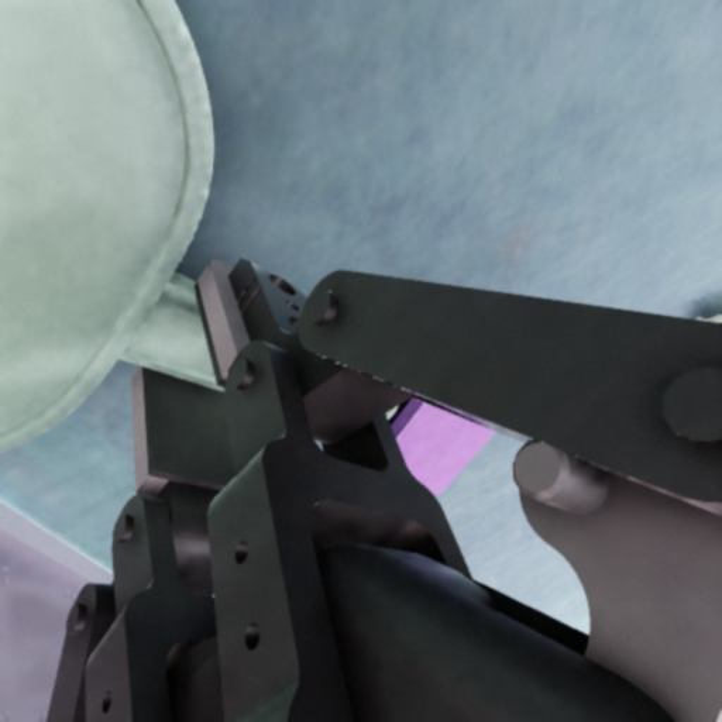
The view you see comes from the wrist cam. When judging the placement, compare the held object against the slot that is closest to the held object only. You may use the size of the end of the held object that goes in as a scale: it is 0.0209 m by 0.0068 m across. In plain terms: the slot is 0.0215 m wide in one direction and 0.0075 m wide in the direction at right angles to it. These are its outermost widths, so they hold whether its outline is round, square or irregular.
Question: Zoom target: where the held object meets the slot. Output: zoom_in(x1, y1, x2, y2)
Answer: zoom_in(320, 340, 470, 490)
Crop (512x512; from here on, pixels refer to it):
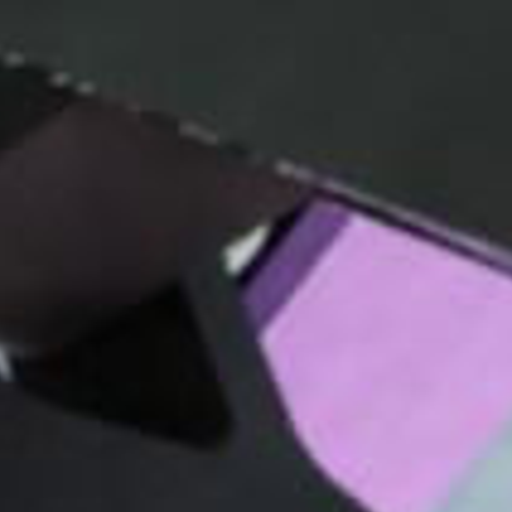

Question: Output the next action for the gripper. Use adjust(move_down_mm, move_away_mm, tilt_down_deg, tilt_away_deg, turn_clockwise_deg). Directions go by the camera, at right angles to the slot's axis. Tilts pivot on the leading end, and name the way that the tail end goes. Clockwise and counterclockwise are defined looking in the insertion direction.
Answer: adjust(0.2, 0.5, 8, 3, 0)
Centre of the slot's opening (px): (240, 245)
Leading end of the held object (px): (232, 241)
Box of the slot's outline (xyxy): [162, 129, 325, 358]
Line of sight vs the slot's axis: 48 degrees
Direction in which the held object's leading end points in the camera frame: [0.70, 0.33, 0.63]
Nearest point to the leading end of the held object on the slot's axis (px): (228, 243)
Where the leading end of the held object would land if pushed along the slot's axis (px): (243, 243)
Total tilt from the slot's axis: 9 degrees
